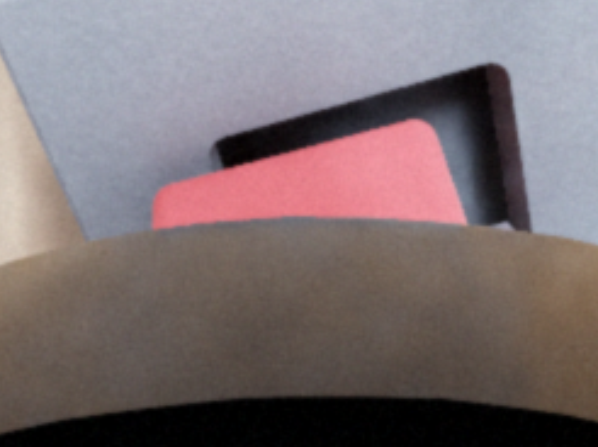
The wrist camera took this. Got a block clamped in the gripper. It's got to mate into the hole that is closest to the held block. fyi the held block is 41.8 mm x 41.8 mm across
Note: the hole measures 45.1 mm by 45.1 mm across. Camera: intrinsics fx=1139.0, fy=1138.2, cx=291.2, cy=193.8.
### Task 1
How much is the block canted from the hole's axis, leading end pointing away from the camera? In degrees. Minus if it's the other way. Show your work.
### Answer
Leading end at (321, 253)
10 mm back along its center line: (328, 295)
If it were straight, that would be at (332, 295)
The difference has a component of 1.2 px toward the camera
At about 5.11 px/mm, that's 1.2 / 5.11 = 0.2 mm
Its rear end leans asin(0.2 / 10) = 1° that way, so its leading end points away from the camera
So: 1

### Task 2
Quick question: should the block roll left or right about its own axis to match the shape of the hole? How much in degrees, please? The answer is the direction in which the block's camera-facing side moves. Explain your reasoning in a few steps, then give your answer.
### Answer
Across its leading end, its midline runs from (194, 286) to (450, 220)
Matched to the hole, that would run from (194, 284) to (451, 222)
So it's rolled about 1° left
So: Right, 1 deg

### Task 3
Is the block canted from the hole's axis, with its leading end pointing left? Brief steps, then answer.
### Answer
Leading end at (321, 253)
10 mm back along its center line: (328, 295)
If it were straight, that would be at (332, 295)
The difference has a component of 3.5 px left
At about 6.83 px/mm, that's 3.5 / 6.83 = 0.5 mm
Its rear end leans asin(0.5 / 10) = 3° that way, so its leading end points right
So: No

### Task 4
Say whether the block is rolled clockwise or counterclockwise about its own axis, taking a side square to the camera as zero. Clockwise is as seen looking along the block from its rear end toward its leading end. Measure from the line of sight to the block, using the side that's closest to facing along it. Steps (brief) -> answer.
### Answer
Across its leading end, its midline runs from (194, 286) to (450, 220)
Square to the camera, that would run from (191, 275) to (452, 231)
So it's rolled about 7° counterclockwise
So: Counterclockwise

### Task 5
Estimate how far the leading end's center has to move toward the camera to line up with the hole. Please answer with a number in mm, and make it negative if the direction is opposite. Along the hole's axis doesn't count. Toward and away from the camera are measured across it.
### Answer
0.7
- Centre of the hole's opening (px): (383, 219)
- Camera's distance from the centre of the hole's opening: 17.7 cm
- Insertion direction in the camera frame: [-0.14, -0.58, 0.80]
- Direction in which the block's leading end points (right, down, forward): [-0.08, -0.57, 0.81]
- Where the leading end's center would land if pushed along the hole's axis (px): (318, 242)
